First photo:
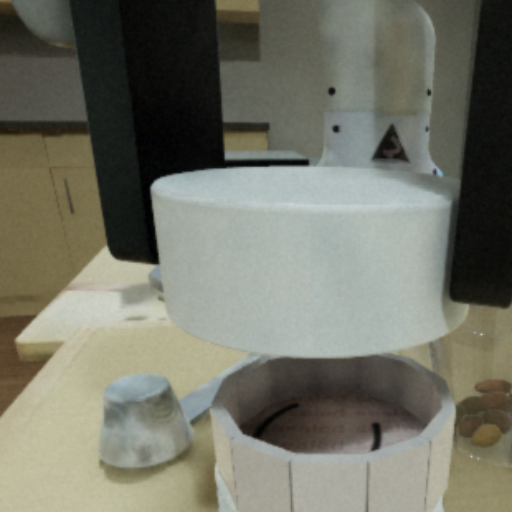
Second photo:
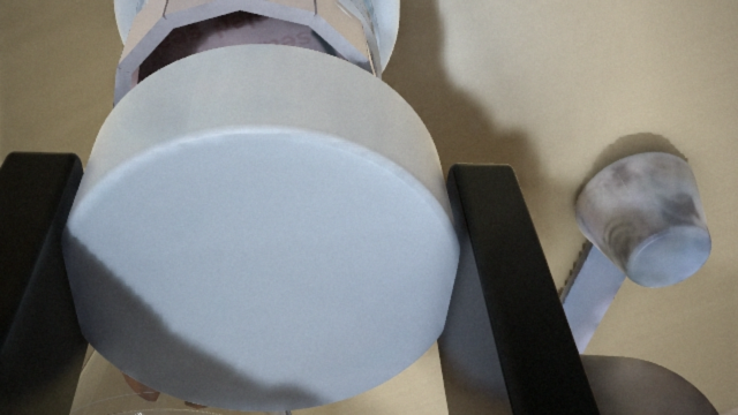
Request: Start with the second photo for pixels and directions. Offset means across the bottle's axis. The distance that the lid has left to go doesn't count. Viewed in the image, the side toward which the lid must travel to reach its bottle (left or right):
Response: Left
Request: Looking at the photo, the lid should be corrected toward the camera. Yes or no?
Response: Yes
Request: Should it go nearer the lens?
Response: Yes
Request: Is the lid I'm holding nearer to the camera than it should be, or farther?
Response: It's farther than it should be.
